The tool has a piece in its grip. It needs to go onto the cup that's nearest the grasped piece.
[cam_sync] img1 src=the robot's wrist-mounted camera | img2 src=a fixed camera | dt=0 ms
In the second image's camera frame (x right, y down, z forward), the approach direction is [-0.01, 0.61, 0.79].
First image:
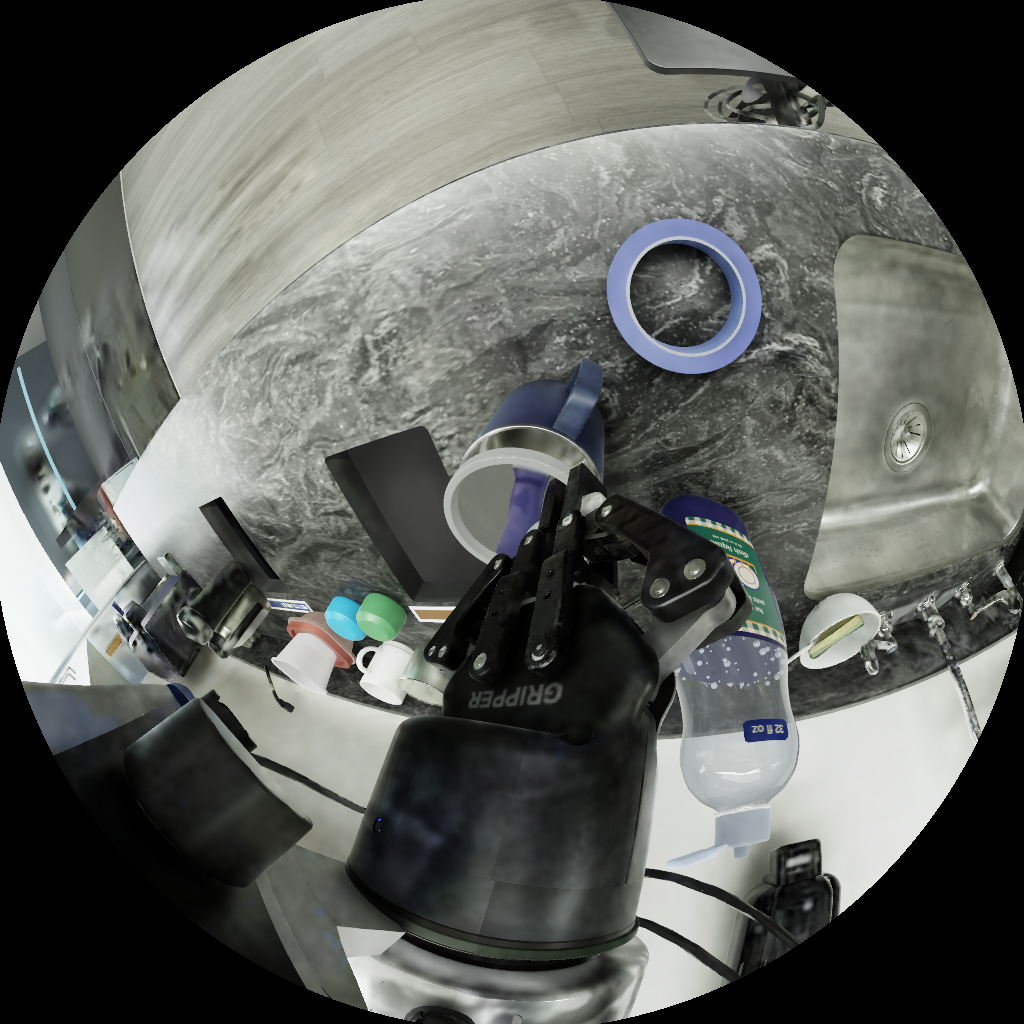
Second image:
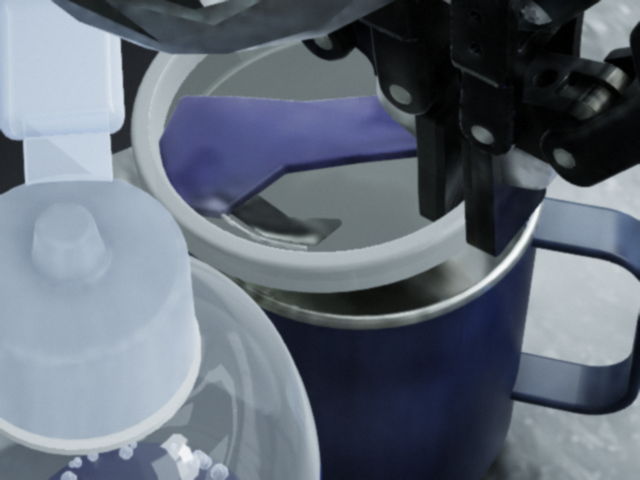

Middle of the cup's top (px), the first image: [527, 494]
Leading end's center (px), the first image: [522, 515]
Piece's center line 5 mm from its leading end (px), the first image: [520, 521]
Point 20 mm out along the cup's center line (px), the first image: [520, 514]
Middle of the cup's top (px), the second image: [357, 168]
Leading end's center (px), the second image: [331, 135]
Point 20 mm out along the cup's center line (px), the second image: [360, 111]
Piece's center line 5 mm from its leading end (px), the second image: [330, 120]
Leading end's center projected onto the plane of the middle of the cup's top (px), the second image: [330, 169]
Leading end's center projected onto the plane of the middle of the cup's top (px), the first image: [526, 503]

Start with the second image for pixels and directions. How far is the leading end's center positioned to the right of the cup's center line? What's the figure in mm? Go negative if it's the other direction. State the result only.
-6.2

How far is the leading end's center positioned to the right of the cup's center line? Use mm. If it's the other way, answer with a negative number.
-6.2

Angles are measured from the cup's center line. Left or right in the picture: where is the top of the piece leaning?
Left

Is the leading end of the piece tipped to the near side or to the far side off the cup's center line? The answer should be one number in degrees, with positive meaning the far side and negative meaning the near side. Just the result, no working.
0

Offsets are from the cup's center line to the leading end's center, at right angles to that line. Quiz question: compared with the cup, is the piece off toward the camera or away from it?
Toward it

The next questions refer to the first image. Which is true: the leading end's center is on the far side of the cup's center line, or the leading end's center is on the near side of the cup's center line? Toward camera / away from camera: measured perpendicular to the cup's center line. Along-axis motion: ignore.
Far side

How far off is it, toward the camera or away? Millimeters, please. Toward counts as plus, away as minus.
-6.2 mm
